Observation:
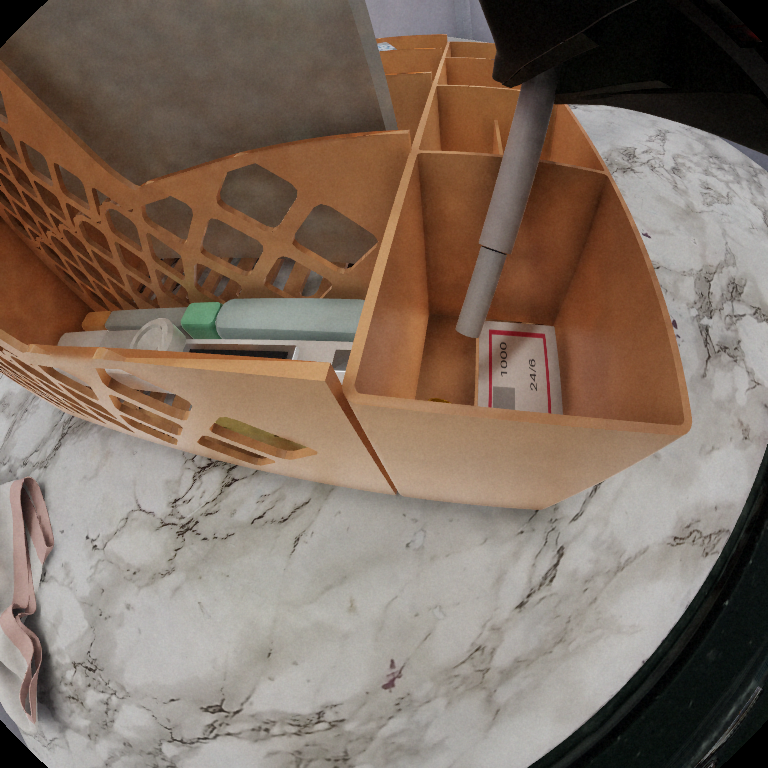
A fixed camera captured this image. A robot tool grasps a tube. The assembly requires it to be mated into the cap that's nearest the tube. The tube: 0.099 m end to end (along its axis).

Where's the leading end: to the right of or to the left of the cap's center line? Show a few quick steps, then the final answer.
Leading end at [467, 332], cap at [442, 404]
Gap along the axis ≈ 25.4 mm
Pushed straight in, it lands at [443, 408]
Its miss has a component of 2.7 px to the right
Scale that way ≈ 3.1 px/mm
Offset = 2.7 / 3.1 = 0.9 mm
=> Right

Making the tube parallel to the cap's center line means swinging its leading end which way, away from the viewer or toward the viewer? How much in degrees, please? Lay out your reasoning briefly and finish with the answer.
If it were straight, the tube would be seen about 81° from end-on
It's seen about 73° from end-on
Its back end leans 81 - 73 = 8° toward the viewer, so its leading end points away from the viewer
=> Toward, 8 deg

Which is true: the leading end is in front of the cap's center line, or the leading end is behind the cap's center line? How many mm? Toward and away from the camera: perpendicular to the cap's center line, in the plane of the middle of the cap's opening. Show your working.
Leading end at [467, 332], cap at [442, 404]
Gap along the axis ≈ 25.4 mm
Pushed straight in, it lands at [443, 408]
Its miss has a component of 3.6 px toward the viewer
Scale that way ≈ 1.14 px/mm
Offset = 3.6 / 1.14 = 3.2 mm
=> In front, 3.2 mm

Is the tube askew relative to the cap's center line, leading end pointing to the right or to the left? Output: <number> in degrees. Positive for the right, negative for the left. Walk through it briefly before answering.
Leading end at [467, 332]
50 mm back along its center line: [518, 167]
If it were straight, that would be at [509, 171]
The difference has a component of 7.7 px to the right
At about 3.6 px/mm, that's 7.7 / 3.6 = 2.1 mm
Its back end leans asin(2.1 / 50) = 2° that way, so its leading end points to the left
=> -2

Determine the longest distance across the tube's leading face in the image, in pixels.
25 px

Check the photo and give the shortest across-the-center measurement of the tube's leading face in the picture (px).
8 px

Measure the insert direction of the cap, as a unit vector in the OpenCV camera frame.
[-0.23, 0.91, 0.35]

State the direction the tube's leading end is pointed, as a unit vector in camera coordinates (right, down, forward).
[-0.22, 0.84, 0.49]

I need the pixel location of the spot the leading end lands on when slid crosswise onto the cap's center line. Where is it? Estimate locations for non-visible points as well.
[465, 329]

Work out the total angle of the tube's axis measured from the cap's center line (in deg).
9 deg
